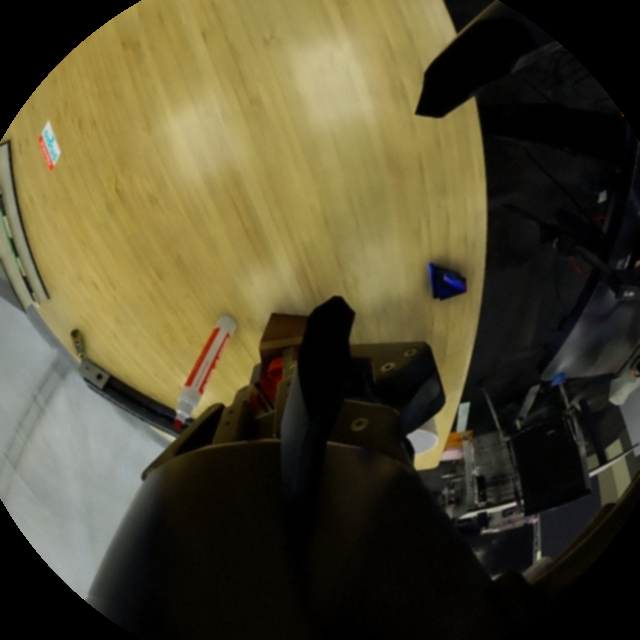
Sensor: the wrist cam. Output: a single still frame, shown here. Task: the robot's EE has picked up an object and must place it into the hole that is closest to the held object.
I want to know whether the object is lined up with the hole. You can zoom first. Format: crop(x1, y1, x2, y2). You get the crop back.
crop(230, 300, 330, 400)
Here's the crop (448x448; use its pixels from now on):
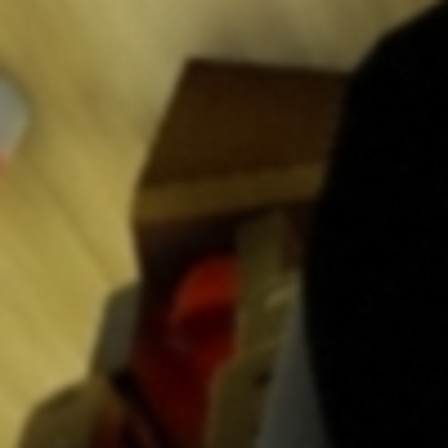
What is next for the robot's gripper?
Swing the object's back end 3° right, pivoting on its leading end. Then push it straight in.
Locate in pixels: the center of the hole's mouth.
(229, 298)
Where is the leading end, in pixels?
(227, 302)
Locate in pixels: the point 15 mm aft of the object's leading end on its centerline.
(228, 339)
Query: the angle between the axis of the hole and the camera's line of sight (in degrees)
21
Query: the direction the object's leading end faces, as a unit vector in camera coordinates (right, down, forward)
[-0.15, -0.19, 0.97]
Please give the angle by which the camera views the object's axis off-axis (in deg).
22
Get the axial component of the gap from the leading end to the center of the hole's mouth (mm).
1.2
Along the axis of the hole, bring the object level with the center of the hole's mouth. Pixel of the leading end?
(227, 299)
